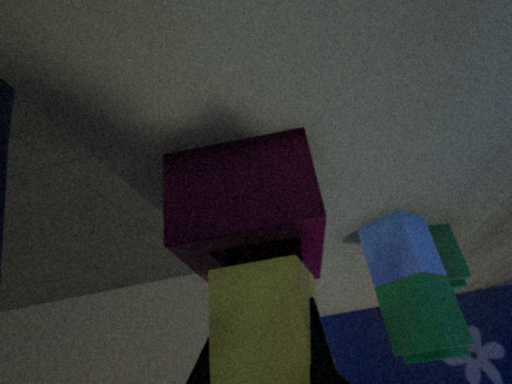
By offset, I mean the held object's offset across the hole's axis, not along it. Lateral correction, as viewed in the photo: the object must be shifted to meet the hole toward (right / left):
Left
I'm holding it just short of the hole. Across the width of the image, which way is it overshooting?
To the right.
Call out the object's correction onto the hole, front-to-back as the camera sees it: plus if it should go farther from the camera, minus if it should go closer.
+2.4 mm
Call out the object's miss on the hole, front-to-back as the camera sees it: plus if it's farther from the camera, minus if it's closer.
-2.4 mm
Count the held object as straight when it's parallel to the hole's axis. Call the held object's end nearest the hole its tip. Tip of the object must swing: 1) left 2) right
1
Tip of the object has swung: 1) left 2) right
2
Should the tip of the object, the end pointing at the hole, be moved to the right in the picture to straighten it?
No
